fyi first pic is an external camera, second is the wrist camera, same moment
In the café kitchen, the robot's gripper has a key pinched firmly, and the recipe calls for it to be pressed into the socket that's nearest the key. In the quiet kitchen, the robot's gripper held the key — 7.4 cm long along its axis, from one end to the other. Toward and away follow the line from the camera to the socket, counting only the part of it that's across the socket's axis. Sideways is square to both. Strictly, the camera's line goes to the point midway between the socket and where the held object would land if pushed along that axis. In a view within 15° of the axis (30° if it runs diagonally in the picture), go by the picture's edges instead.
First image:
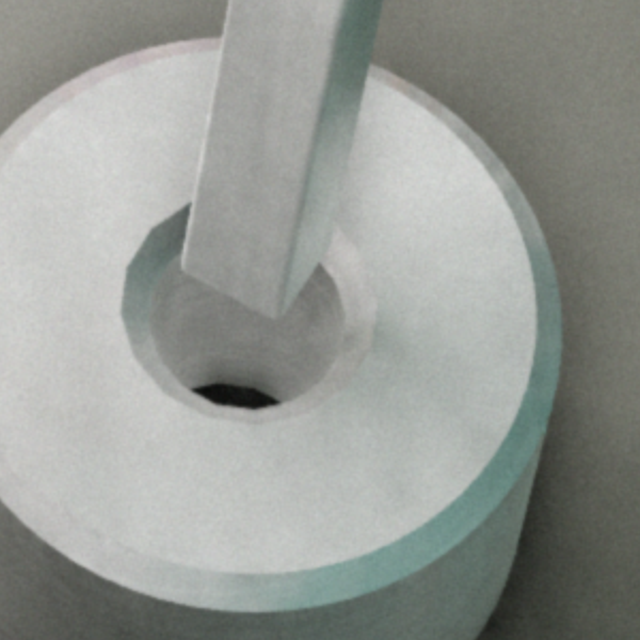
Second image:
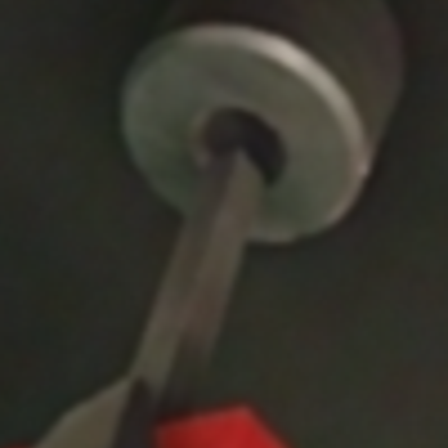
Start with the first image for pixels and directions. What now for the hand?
Swing the key's back end 8° to the near side, pivoting on its leading end. Then slide it straight in.
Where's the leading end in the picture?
(254, 258)
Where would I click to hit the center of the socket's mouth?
(249, 307)
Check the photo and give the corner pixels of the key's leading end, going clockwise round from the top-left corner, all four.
(232, 191), (333, 244), (277, 326), (175, 273)
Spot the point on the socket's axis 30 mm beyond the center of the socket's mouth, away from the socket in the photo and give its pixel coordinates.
(278, 114)
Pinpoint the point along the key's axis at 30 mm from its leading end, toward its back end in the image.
(304, 11)
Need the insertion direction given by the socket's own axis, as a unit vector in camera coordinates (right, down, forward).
[-0.11, 0.41, 0.91]
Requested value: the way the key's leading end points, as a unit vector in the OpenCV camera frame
[-0.15, 0.52, 0.84]
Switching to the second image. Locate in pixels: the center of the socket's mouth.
(236, 147)
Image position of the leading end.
(235, 169)
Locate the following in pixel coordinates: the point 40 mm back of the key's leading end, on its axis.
(174, 354)
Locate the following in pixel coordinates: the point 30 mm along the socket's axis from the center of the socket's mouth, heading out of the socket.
(175, 261)
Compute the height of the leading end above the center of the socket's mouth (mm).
4.6 mm
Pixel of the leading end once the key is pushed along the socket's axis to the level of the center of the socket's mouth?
(244, 153)
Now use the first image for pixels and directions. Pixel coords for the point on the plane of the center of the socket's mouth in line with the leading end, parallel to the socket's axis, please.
(250, 286)
